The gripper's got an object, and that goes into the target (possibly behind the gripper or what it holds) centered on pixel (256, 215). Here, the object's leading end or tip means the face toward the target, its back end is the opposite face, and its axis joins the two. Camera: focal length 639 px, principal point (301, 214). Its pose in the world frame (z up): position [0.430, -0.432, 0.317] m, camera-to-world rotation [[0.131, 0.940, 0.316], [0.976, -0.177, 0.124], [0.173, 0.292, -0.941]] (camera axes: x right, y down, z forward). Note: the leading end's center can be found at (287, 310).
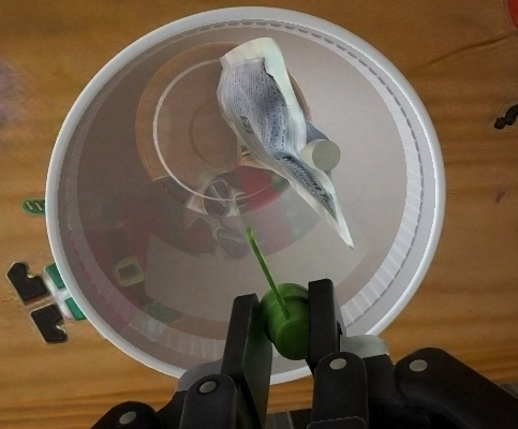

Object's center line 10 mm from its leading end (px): (292, 324)
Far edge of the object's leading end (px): (296, 335)
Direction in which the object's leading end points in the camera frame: [-0.16, -0.27, 0.95]
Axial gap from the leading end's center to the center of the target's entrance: 2.8 mm
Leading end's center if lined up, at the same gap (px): (257, 217)
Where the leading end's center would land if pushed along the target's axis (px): (286, 306)
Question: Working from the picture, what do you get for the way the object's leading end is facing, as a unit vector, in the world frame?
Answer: [0.02, 0.01, -1.00]
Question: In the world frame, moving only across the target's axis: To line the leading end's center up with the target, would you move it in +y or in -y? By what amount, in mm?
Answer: 4.5 mm -y
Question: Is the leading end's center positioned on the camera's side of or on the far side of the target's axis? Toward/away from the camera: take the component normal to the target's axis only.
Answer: Far side
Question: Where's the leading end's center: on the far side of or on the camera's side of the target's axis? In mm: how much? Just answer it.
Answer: 31.1 mm to the far side
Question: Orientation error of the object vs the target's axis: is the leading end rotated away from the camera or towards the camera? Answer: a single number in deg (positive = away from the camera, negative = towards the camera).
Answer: 1.3
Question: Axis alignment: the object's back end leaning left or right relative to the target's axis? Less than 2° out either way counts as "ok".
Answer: ok
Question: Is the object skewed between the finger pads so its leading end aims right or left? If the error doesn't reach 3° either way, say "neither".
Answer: Left
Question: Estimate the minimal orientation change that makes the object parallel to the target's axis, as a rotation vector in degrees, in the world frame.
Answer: [0, 1, 0]
